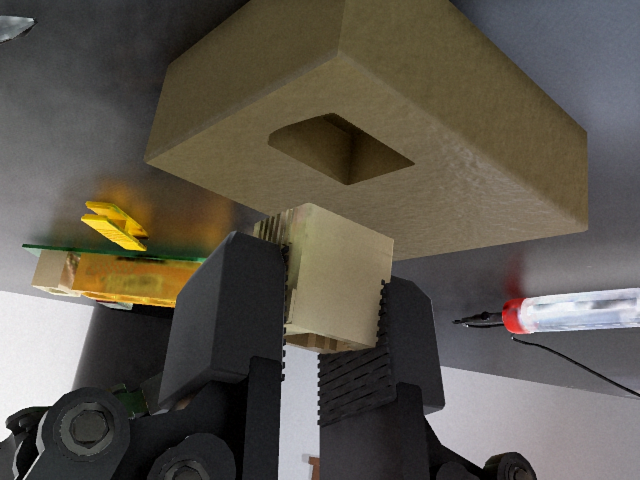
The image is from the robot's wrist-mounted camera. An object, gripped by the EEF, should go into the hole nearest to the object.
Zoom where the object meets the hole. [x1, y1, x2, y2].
[180, 90, 530, 440]
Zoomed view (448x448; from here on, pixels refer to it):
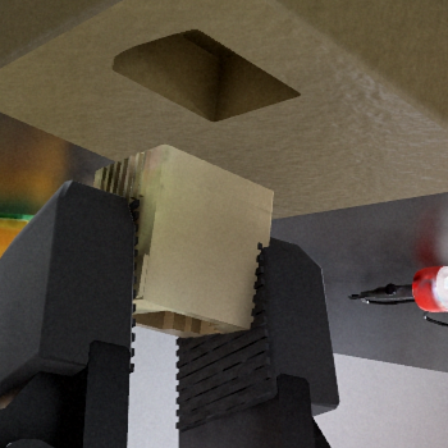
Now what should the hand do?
Roll the object 3° clockwise, as seen from its back end. Then push it straight in.
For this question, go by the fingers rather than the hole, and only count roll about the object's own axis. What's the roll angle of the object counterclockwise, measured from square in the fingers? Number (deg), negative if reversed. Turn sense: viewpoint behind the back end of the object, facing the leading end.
-9
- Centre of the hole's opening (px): (201, 79)
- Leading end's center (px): (182, 181)
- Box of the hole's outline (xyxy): [110, 32, 300, 120]
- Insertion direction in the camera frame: [0.14, -0.94, 0.31]
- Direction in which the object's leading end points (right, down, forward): [0.12, -0.93, 0.34]
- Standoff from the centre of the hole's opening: 12.9 mm
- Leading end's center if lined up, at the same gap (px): (186, 181)
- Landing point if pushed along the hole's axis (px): (197, 78)
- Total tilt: 2°
